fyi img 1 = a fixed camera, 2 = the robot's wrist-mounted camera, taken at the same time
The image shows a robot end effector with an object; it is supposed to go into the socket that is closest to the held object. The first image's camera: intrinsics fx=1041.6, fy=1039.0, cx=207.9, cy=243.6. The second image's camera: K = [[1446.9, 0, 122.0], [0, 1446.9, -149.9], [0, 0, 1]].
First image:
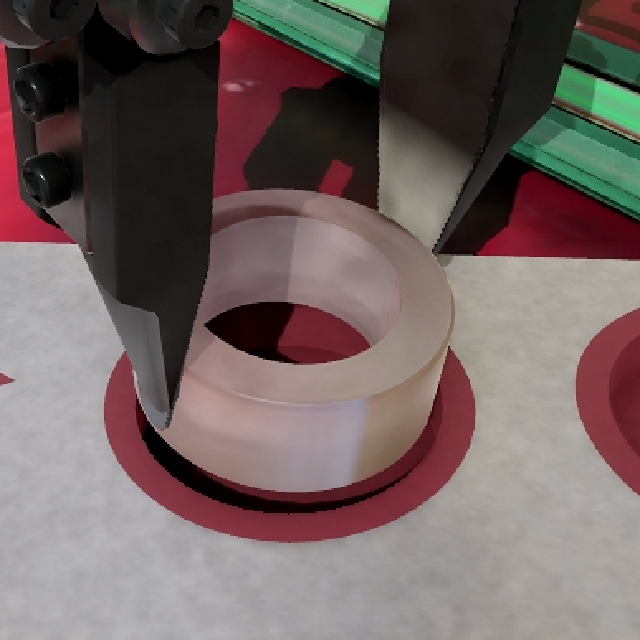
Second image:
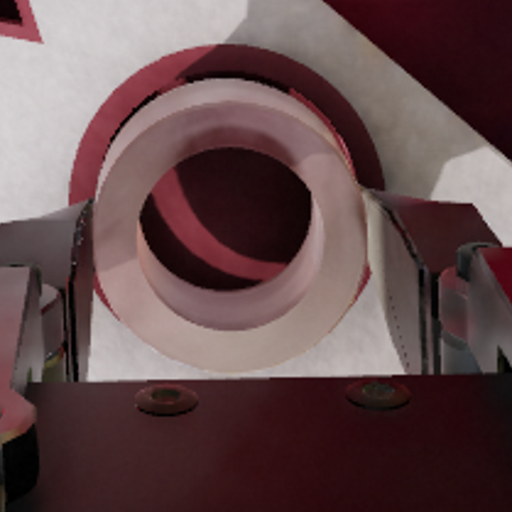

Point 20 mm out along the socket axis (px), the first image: x=285, y=283
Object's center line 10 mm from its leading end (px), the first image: x=289, y=320

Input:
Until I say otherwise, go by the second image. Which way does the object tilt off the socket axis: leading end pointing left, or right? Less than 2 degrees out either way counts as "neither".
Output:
neither

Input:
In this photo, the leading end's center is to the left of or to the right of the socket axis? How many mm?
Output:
Left, 0.4 mm

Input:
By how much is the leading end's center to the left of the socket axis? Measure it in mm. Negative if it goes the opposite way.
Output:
0.4
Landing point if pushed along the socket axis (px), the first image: x=283, y=392
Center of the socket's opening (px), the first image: x=286, y=393
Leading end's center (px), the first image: x=282, y=370
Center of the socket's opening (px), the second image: x=226, y=203
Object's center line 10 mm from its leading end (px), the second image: x=228, y=225
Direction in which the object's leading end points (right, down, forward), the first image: [-0.04, 0.76, 0.65]
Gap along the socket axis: 4.3 mm
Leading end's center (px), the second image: x=225, y=205

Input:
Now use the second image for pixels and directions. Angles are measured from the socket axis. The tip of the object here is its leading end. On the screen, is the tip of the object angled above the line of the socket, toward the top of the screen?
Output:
Yes
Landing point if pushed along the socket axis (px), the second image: x=224, y=200
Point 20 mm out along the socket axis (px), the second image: x=229, y=227
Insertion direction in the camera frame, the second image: [0.05, 0.06, 1.00]

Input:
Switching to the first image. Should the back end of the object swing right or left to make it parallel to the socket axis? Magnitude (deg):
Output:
Left, 5 degrees

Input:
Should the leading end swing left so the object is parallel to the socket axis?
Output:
No

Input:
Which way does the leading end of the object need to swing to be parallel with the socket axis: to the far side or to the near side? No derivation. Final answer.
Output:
Near side

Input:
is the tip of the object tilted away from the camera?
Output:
yes

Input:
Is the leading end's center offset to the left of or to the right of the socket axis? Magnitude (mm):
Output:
Left, 0.5 mm
